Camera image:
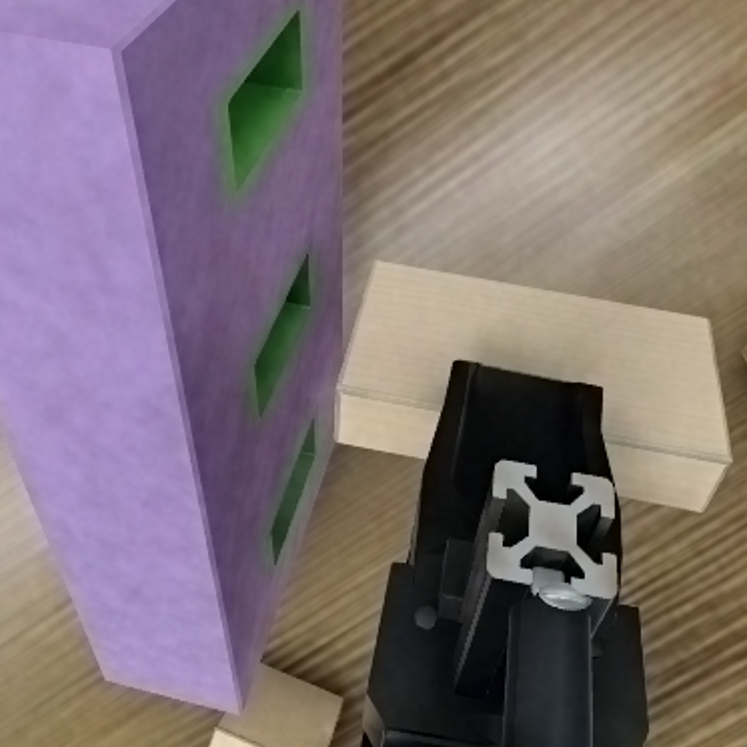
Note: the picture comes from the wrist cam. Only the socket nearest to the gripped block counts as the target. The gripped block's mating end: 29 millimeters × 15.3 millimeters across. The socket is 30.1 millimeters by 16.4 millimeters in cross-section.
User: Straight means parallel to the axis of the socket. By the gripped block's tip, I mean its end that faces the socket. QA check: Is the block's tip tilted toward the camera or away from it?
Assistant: The tip is tilted 3.6° toward the camera.
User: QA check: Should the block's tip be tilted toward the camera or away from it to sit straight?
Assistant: The tip should be tilted 3.6° away from the camera.
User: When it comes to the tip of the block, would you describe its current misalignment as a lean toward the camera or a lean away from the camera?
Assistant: Toward
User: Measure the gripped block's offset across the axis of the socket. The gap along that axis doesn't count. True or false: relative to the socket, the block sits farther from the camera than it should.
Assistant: False
